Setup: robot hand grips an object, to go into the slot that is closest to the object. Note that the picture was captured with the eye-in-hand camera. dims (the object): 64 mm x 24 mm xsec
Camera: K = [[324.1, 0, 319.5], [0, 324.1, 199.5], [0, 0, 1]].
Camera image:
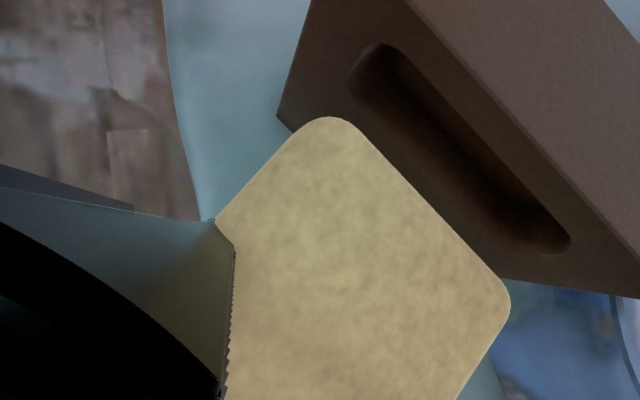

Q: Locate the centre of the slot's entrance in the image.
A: [449, 161]

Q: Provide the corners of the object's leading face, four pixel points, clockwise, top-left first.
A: [319, 125], [347, 107], [517, 289], [463, 272]

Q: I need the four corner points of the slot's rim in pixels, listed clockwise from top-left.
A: [379, 26], [589, 255], [496, 251], [339, 86]

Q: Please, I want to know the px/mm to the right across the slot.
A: 4.2

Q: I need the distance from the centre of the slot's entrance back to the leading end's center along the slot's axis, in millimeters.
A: 14.8 mm

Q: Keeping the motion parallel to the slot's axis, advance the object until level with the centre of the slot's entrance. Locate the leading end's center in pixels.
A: [452, 163]

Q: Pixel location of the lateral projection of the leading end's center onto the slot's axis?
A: [413, 203]

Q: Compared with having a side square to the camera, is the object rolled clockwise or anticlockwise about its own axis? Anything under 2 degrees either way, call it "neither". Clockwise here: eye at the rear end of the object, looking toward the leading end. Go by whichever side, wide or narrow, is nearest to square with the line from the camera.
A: clockwise

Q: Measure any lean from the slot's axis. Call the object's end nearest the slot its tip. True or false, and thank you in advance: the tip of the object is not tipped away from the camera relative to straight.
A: True

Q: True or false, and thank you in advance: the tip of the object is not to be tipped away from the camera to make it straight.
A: False

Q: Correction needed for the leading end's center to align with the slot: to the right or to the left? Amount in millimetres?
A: left, 0.9 mm

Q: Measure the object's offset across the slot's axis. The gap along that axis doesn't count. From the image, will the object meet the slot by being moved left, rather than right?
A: Yes

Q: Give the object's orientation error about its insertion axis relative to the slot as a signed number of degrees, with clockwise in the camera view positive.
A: 8°
